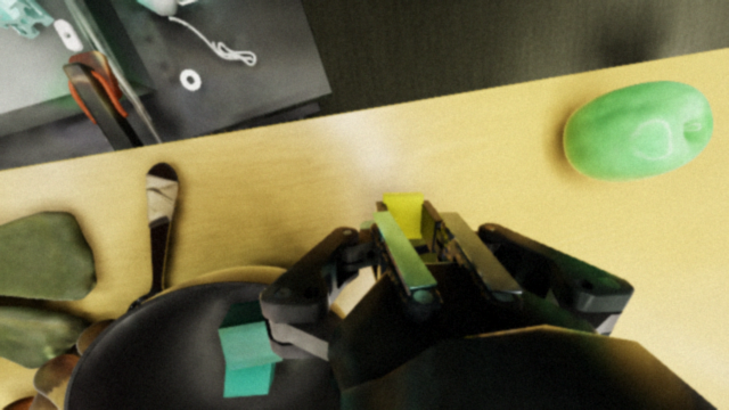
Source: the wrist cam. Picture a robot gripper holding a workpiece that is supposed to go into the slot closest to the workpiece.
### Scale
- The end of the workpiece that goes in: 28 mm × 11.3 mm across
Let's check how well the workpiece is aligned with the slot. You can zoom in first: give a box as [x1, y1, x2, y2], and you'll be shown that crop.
[310, 170, 450, 310]
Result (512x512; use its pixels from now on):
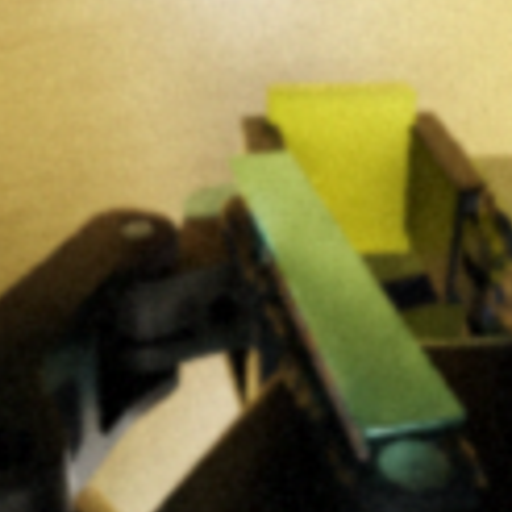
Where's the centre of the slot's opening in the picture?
(422, 289)
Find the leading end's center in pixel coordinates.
(334, 244)
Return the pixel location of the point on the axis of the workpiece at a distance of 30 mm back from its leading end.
(337, 99)
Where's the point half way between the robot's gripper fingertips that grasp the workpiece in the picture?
(332, 159)
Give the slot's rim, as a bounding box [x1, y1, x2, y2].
[345, 262, 502, 318]
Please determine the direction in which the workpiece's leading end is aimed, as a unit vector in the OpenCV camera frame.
[0.01, 0.98, 0.20]
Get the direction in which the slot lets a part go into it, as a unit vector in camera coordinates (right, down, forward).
[0.18, 0.95, 0.25]
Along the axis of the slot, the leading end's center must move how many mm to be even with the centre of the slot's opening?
13.5 mm
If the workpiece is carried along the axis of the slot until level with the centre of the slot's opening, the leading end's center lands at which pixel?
(343, 303)
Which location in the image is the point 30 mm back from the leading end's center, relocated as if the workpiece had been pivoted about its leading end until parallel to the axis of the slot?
(313, 103)
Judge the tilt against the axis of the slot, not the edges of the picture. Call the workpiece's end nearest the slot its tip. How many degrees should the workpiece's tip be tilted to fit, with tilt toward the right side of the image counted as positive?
8.9°
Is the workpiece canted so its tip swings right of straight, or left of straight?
Left
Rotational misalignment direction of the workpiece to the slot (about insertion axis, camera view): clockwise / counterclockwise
clockwise
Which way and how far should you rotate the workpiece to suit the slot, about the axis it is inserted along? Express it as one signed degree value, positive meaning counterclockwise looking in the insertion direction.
+10.8°
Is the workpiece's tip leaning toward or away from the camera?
It's leaning toward the camera.
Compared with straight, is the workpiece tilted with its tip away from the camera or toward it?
It's tilted with its tip toward the camera.
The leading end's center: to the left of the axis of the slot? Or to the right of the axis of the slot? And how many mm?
Left, 16.3 mm
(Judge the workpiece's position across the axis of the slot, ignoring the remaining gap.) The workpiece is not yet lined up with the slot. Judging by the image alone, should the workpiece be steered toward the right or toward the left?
Toward the right
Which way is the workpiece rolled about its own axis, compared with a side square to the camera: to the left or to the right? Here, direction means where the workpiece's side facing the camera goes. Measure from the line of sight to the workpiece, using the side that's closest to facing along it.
Right
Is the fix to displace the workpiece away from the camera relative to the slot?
Yes
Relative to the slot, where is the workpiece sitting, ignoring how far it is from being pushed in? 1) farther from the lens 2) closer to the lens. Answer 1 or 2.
2
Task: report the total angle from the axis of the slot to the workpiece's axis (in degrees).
10.0 degrees
